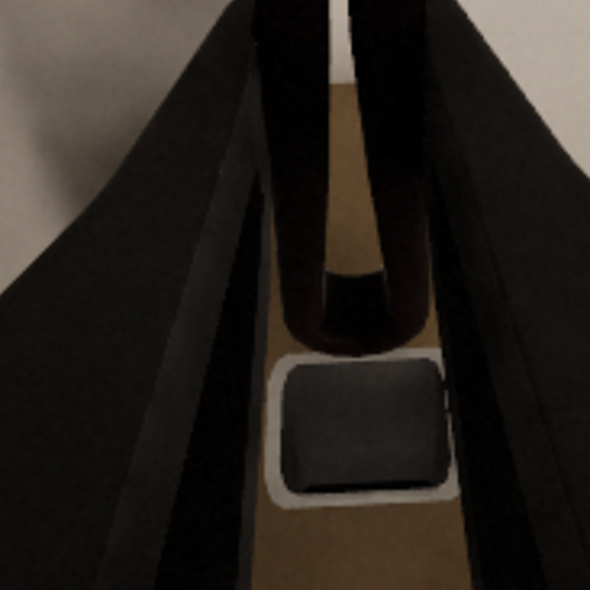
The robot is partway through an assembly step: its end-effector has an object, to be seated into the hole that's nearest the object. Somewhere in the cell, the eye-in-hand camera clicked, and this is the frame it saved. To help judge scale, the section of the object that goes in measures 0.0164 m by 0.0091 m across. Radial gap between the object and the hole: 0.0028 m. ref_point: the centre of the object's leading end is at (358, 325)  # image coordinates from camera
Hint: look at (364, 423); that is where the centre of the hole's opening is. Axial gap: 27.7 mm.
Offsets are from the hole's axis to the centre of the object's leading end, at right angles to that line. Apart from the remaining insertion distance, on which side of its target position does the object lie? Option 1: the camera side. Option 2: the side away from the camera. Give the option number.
1
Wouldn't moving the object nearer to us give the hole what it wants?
No
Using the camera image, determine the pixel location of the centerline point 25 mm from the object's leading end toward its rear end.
(350, 200)
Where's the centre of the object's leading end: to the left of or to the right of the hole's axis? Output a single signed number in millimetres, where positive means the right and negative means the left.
-0.2
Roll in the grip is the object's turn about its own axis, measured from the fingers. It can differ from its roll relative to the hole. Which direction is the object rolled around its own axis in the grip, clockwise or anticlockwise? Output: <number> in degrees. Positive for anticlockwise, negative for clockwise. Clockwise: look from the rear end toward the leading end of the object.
0.0
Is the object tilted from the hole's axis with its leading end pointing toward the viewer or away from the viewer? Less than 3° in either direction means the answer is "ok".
ok
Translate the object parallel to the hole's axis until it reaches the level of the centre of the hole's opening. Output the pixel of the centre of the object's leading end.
(363, 440)
